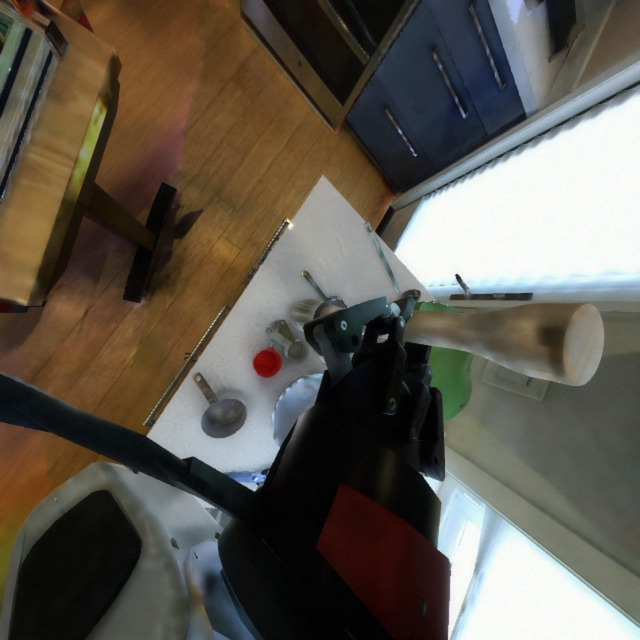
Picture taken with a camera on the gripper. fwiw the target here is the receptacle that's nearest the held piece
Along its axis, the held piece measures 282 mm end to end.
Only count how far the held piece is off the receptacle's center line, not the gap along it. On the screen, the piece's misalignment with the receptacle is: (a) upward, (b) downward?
(a) upward

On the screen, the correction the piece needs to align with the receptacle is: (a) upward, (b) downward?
(b) downward

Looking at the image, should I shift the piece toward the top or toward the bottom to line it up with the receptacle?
Shift it toward the bottom of the image.

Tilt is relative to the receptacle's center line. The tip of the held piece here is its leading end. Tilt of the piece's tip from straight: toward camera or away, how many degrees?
Away, 6°

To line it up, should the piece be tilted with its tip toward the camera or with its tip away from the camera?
Tilt it 6° with its tip toward the camera.

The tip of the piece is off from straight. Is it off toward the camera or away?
away

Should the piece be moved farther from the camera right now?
Yes

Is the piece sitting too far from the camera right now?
No
